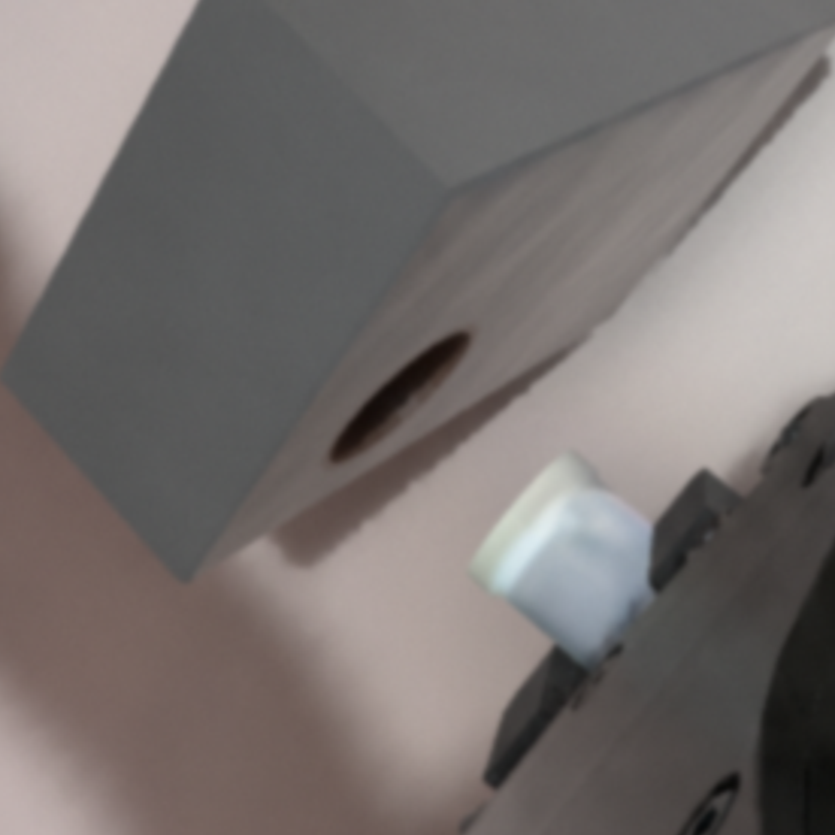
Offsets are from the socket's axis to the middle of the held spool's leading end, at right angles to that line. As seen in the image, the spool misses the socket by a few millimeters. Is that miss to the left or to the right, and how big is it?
To the right, 0.7 mm
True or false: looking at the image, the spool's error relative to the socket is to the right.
True
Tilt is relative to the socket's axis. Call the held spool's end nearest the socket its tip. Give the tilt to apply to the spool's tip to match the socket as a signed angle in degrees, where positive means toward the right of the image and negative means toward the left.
+6.2°
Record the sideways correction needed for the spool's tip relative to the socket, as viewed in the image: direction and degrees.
Right, 6.2°
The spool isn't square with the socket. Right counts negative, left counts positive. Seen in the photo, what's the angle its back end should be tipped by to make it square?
6.2°
